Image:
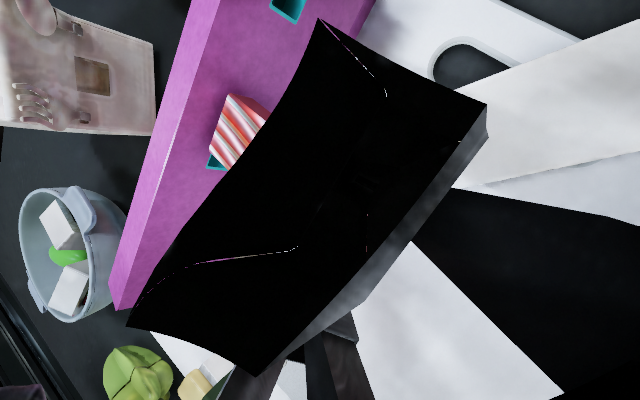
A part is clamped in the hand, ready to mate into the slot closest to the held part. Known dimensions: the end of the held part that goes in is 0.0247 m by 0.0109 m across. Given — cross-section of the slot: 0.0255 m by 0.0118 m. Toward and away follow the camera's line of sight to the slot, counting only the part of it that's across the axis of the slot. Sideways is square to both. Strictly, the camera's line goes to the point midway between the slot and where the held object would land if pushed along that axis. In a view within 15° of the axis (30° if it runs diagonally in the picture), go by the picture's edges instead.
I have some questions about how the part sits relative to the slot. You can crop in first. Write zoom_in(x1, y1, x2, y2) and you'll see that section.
zoom_in(100, 10, 280, 190)
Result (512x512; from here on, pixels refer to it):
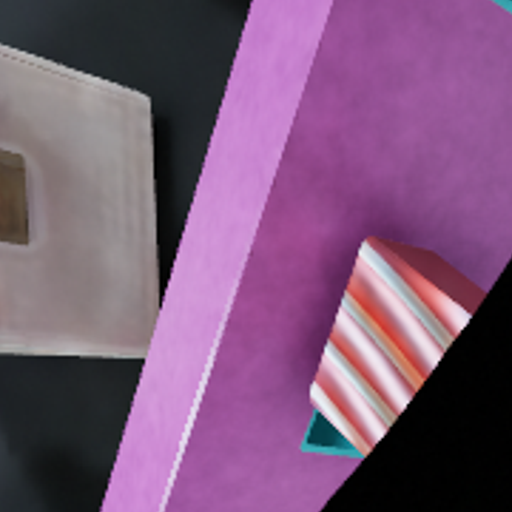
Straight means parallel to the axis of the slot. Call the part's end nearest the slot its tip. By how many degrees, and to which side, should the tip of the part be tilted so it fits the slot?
4.9° to the right
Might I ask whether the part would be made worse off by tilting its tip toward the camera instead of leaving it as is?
Yes
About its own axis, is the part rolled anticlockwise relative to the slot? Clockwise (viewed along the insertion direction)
yes
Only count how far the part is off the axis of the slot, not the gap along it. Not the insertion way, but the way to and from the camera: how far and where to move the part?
9.1 mm farther from the camera
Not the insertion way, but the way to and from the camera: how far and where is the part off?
9.1 mm too close to the camera
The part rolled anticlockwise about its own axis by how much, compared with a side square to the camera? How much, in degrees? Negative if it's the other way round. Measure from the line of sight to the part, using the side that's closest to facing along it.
26.9
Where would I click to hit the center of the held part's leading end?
(367, 323)
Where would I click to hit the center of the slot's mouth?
(371, 375)
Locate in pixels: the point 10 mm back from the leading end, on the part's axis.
(410, 361)
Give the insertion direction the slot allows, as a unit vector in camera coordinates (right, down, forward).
[-0.59, -0.61, 0.53]
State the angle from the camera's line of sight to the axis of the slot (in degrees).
38.7
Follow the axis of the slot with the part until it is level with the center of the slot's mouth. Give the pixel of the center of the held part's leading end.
(359, 315)
